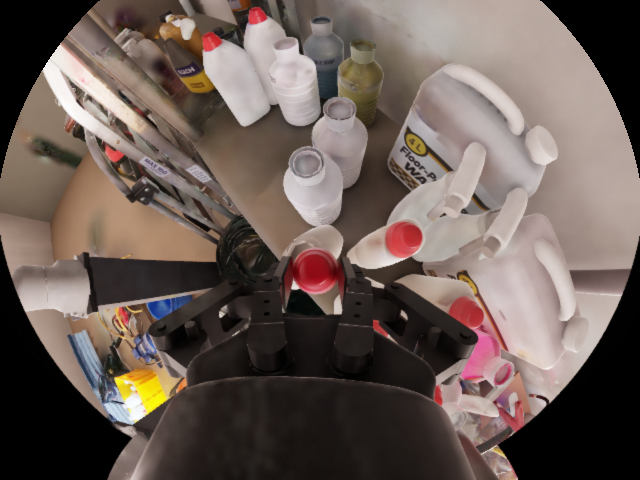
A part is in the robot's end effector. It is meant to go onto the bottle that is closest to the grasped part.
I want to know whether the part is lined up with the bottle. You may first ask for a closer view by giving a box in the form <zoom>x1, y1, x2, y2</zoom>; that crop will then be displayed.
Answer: <zoom>270, 210, 370, 310</zoom>
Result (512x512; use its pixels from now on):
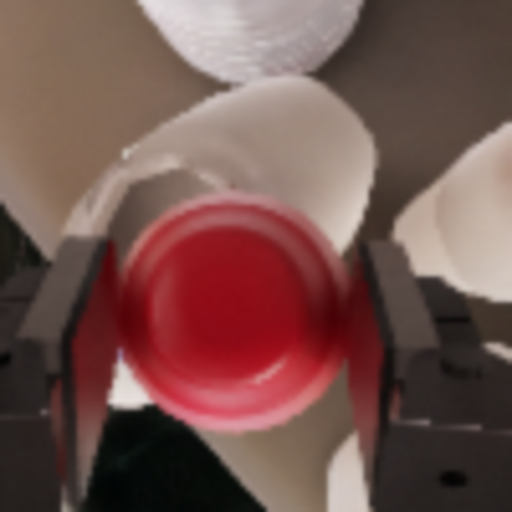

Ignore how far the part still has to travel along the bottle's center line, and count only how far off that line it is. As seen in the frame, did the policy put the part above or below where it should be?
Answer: Below

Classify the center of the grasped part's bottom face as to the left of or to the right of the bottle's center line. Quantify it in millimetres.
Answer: right, 14.5 mm

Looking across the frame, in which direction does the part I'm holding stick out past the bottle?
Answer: To the right.

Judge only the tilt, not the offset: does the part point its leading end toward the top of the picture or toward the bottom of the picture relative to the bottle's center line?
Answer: down

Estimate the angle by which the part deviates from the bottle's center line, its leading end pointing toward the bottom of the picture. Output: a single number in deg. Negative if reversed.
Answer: +3

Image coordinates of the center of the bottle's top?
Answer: (164,234)

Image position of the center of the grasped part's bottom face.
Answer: (233,311)

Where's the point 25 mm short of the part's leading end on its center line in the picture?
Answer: (227,308)

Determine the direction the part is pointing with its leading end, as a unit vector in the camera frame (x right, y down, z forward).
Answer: [0.01, 0.15, 0.99]

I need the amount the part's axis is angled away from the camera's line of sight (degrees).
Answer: 2°

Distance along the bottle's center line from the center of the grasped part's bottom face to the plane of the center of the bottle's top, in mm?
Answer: Can't tell exactly when looking along the axis: about 23 to 44 mm. A look from the side would help.

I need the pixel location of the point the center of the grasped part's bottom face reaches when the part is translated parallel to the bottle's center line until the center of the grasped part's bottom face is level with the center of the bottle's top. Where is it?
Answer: (248,305)

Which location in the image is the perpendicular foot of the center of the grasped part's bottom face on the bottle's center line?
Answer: (135,229)

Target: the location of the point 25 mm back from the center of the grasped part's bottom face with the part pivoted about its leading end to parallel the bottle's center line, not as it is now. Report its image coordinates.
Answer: (214,319)

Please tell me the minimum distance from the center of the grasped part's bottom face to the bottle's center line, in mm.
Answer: 18.8 mm
